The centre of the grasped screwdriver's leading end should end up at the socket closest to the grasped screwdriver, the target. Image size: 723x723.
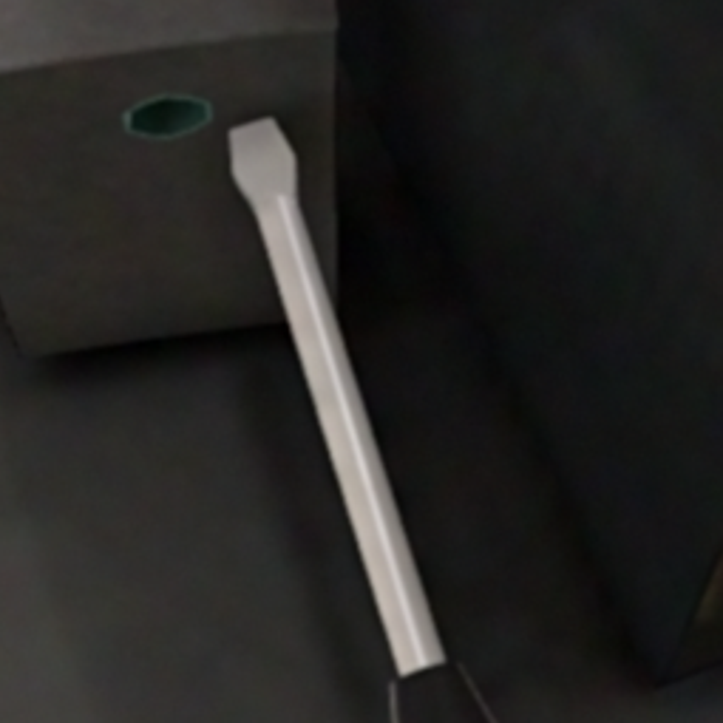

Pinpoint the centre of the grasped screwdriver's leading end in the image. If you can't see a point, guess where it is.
(251, 125)

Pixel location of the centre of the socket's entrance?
(167, 116)

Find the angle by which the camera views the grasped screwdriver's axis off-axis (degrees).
54°

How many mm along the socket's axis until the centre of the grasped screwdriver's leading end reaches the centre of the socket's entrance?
2.3 mm

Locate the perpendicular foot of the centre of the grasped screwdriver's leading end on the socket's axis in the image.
(167, 130)

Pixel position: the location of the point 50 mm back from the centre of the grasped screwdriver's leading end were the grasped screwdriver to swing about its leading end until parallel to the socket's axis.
(287, 472)

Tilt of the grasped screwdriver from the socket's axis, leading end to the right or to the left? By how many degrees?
left, 9°

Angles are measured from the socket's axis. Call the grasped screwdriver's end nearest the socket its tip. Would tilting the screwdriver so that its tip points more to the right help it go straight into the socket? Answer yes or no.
yes

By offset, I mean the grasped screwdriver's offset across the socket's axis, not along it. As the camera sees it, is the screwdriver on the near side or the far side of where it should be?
the far side

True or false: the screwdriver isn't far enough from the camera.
False

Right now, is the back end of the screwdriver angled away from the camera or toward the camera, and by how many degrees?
Away from the camera, 6 degrees
